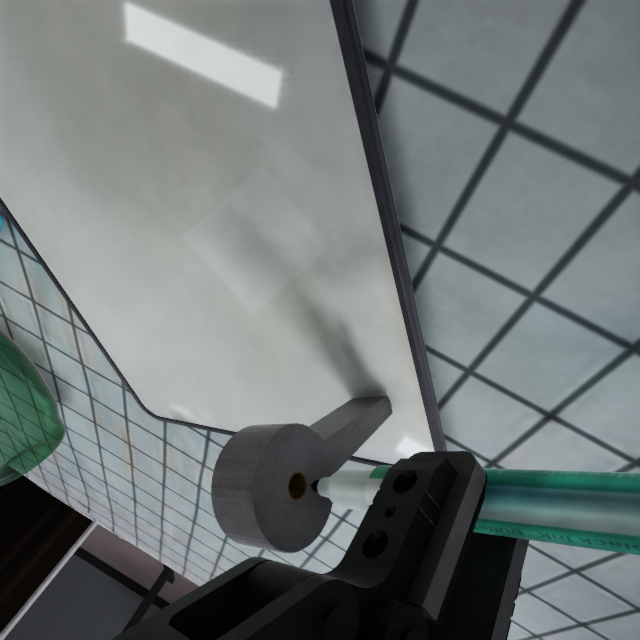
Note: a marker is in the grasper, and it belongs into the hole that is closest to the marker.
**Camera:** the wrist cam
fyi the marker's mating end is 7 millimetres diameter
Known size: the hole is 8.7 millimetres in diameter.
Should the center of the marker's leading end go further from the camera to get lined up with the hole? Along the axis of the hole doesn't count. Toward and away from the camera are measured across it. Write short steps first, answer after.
Leading end at (311, 485), hole at (297, 485)
Gap along the axis ≈ 1.8 mm
Pushed straight in, it lands at (307, 485)
Its miss has a component of 10.4 px further from the camera
Scale that way ≈ 1.88 px/mm
Offset = 10.4 / 1.88 = 5.5 mm
Answer: no

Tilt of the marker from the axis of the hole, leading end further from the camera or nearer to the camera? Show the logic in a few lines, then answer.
If it were straight, the marker would be seen about 49° from end-on
It's seen about 38° from end-on
Its tail end leans 49 - 38 = 11° nearer to the camera, so its leading end points further from the camera
Answer: further
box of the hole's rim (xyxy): [289, 473, 305, 499]
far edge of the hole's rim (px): (305, 486)
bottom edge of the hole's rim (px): (296, 499)
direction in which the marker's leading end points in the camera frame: [-0.63, 0.21, 0.75]
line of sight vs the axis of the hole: 48°
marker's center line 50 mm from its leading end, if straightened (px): (441, 495)
